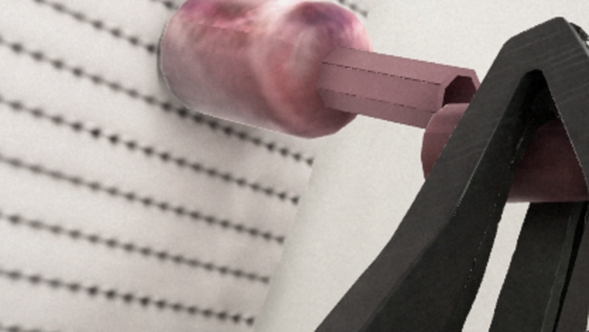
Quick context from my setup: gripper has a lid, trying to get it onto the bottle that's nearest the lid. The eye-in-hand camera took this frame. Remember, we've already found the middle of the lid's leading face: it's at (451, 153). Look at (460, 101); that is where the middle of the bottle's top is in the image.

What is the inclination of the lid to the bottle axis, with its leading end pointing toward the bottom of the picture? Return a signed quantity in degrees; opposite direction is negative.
11
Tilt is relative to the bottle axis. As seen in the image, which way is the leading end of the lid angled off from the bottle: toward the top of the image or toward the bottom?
bottom
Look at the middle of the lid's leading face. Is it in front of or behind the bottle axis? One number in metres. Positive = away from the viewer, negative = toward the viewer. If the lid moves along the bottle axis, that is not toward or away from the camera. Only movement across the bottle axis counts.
-0.0062
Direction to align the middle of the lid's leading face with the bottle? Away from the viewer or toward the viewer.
away
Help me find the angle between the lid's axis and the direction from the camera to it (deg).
49
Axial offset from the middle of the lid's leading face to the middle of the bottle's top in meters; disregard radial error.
0.0059 m
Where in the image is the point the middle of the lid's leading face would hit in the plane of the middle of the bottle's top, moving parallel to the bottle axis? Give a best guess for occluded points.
(424, 147)
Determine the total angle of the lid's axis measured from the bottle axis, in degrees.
11
